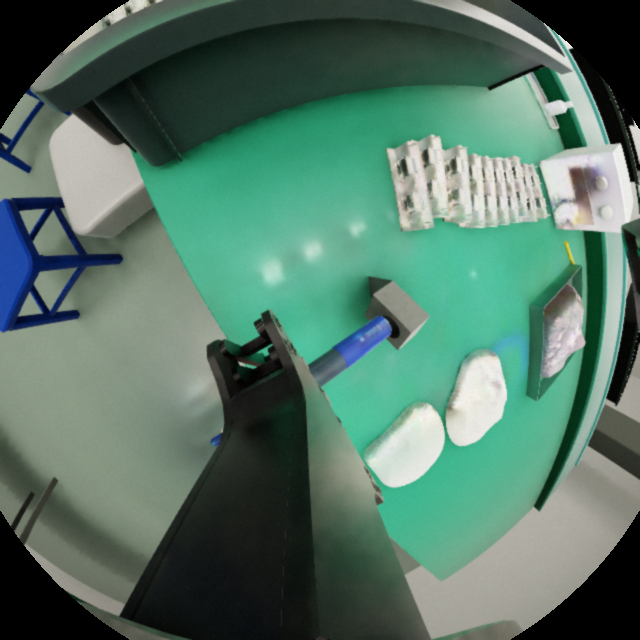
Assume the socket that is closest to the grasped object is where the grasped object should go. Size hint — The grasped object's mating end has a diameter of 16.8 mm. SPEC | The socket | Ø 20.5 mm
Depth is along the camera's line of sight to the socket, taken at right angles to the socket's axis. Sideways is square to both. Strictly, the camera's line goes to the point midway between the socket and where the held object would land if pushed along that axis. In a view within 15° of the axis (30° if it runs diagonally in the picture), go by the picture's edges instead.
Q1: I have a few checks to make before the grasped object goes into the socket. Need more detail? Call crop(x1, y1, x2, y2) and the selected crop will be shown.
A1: crop(310, 290, 430, 410)
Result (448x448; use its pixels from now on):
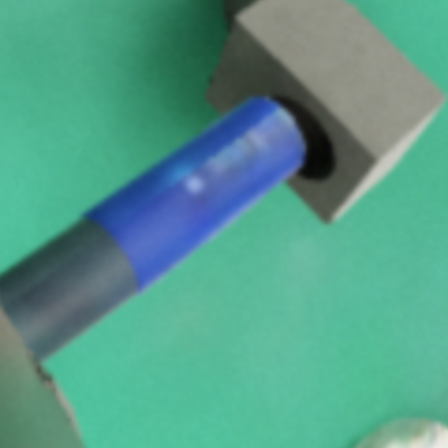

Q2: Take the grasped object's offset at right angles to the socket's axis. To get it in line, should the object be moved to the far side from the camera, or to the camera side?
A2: To the far side from the camera, 10.7 mm.

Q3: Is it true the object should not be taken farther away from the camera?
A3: No
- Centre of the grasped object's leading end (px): [276, 130]
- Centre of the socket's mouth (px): [297, 139]
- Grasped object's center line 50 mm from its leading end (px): [74, 280]
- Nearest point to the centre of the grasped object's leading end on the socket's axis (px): [266, 163]
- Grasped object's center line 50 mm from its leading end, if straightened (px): [77, 282]
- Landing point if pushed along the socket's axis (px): [308, 106]
